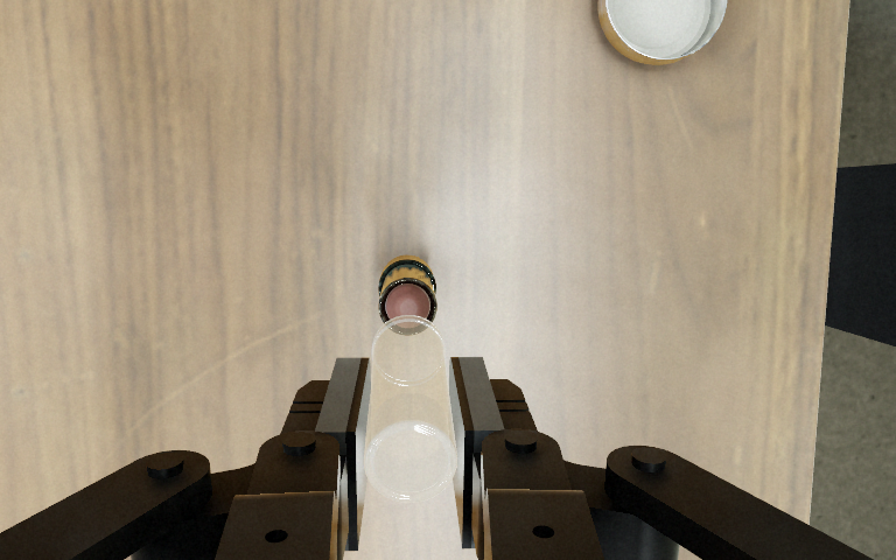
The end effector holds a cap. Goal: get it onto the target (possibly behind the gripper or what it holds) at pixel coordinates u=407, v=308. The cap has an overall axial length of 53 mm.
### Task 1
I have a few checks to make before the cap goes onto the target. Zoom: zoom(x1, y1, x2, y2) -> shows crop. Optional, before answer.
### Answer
zoom(330, 270, 500, 440)
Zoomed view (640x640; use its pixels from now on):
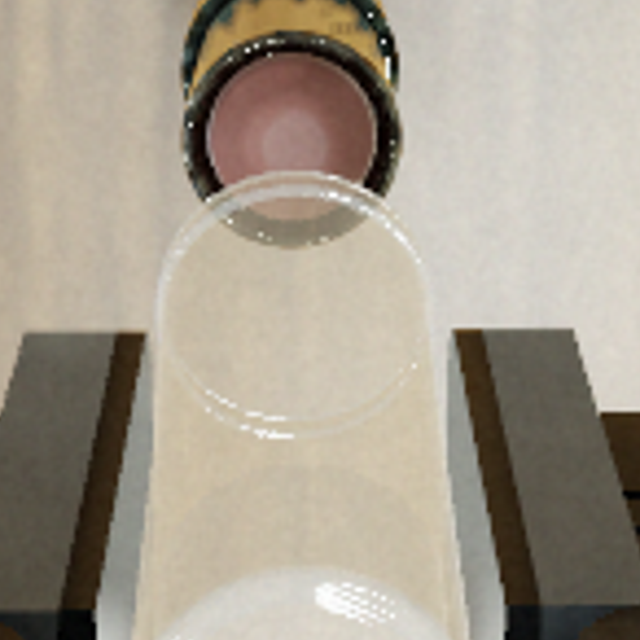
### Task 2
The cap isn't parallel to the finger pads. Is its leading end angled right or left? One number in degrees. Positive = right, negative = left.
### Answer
-1
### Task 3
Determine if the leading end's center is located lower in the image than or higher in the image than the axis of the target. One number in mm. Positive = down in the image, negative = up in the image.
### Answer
+9.6
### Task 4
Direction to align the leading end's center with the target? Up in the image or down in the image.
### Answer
Up
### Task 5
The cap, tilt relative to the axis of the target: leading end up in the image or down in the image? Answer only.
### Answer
Up
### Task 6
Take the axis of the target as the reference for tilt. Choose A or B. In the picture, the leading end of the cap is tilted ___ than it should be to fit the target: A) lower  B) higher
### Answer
B
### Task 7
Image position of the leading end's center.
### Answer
(295, 297)
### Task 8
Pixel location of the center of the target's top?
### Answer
(292, 146)
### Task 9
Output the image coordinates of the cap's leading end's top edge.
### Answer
(294, 169)
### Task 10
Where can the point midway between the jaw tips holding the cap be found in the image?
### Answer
(303, 544)
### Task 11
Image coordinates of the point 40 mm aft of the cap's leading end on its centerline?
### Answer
(300, 601)
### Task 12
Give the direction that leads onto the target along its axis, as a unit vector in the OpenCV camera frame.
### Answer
[-0.06, -0.11, 0.99]
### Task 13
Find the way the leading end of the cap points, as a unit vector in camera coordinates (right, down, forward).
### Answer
[-0.06, -0.31, 0.95]
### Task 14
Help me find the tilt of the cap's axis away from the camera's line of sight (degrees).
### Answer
24 degrees
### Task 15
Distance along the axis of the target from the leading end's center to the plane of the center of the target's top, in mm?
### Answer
Hard to tell when looking along the axis: probably 0 to 7 mm. A look from the side would settle it.
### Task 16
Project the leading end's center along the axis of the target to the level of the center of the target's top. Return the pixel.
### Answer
(294, 288)
